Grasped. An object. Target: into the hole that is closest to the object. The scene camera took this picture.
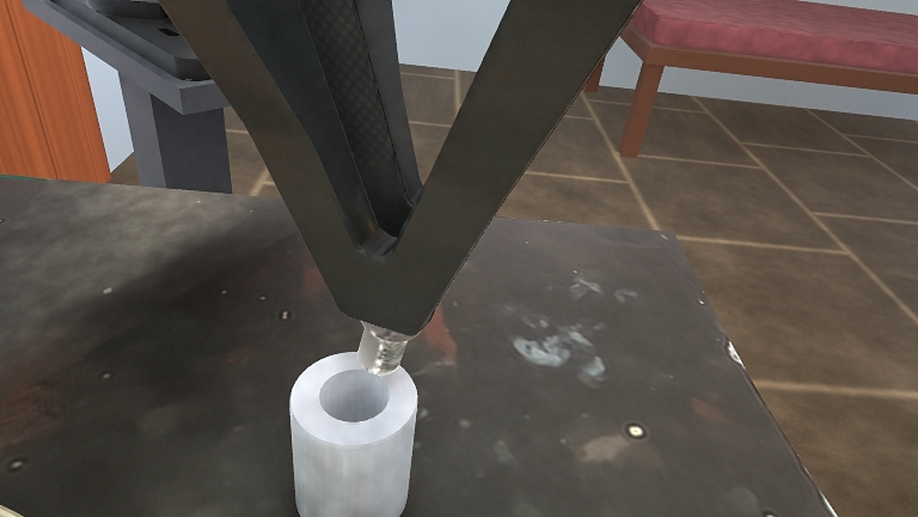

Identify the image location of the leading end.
(378, 359)
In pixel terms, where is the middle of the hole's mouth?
(354, 394)
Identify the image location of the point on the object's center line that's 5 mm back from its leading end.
(383, 342)
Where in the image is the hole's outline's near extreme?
(353, 422)
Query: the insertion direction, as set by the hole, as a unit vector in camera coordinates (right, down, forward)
[-0.11, 0.82, 0.55]
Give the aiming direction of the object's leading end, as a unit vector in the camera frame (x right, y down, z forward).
[-0.29, 0.76, 0.58]
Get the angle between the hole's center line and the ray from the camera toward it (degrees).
43.0
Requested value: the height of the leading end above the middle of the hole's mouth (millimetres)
3
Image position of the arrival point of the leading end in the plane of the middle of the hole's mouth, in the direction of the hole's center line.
(377, 372)
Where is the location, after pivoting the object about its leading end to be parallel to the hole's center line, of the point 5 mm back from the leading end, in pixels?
(379, 340)
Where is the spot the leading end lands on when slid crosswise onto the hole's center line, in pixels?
(355, 382)
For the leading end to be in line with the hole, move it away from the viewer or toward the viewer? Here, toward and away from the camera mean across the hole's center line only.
Toward
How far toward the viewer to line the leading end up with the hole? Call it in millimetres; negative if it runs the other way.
6
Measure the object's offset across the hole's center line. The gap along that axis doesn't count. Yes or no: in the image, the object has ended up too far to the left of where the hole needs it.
No
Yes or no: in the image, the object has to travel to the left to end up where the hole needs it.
Yes
